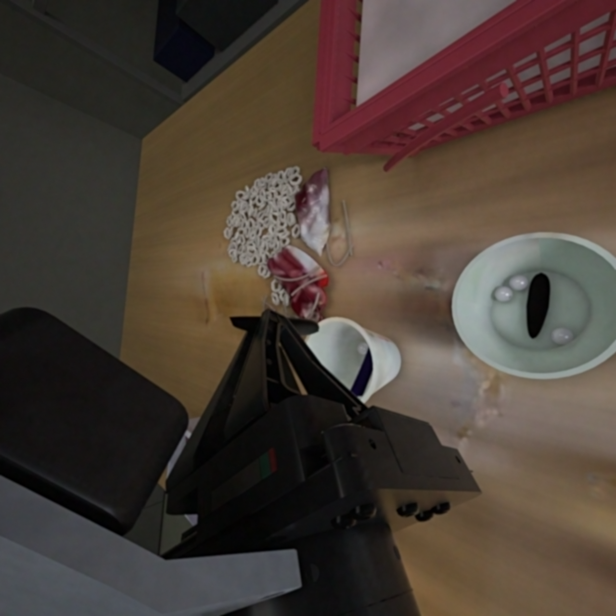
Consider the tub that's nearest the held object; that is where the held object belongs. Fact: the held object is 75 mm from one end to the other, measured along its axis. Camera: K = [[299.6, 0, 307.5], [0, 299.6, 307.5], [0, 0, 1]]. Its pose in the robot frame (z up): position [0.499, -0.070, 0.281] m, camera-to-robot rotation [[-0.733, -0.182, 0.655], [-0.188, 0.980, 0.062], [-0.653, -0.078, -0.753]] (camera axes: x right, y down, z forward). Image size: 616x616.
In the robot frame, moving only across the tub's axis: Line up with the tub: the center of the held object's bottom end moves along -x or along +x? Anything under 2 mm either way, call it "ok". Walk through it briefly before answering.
Move toward the bottom of the picture ≈ 26.0 mm, along [-0.29, 0.96, 0.00]
Move to the far side ≈ 13.1 mm, along [0.96, 0.29, 0.00]
x: 26.0 × -0.29 + 13.1 × 0.96 = 5.0 mm
Final answer: +x

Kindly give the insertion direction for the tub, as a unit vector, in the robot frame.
[0.00, 0.00, -1.00]

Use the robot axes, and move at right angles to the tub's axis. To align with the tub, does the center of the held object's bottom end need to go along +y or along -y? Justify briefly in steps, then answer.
Move toward the bottom of the picture ≈ 26.0 mm, along [-0.29, 0.96, 0.00]
Move to the far side ≈ 13.1 mm, along [0.96, 0.29, 0.00]
y: 26.0 × 0.96 + 13.1 × 0.29 = 28.8 mm
Final answer: +y

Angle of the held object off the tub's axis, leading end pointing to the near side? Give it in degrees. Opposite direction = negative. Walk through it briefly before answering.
Leading end at [316, 328]
50 mm back along its center line: [265, 325]
If it were straight, that would be at [259, 326]
The difference has a component of 5.8 px to the near side
At about 1.2 px/mm, that's 5.8 / 1.2 = 4.8 mm
Its tail end leans asin(4.8 / 50) = 6° that way, so its leading end points to the far side
Final answer: -6

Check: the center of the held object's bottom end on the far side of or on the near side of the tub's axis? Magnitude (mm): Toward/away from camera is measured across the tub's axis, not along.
13.1 mm to the near side

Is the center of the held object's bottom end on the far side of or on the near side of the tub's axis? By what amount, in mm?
13.1 mm to the near side

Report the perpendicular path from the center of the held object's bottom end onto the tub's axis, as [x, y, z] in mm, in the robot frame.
[4.9, 28.7, 0.0]

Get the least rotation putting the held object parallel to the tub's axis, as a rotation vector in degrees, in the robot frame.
[-2, 5, 0]
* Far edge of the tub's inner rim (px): [303, 363]
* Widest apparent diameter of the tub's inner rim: 87 px
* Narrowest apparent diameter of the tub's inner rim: 69 px
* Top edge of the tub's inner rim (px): [333, 321]
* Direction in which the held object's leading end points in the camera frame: [0.58, 0.09, 0.81]
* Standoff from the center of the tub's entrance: 38.0 mm
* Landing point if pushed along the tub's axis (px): [347, 329]
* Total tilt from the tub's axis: 6°
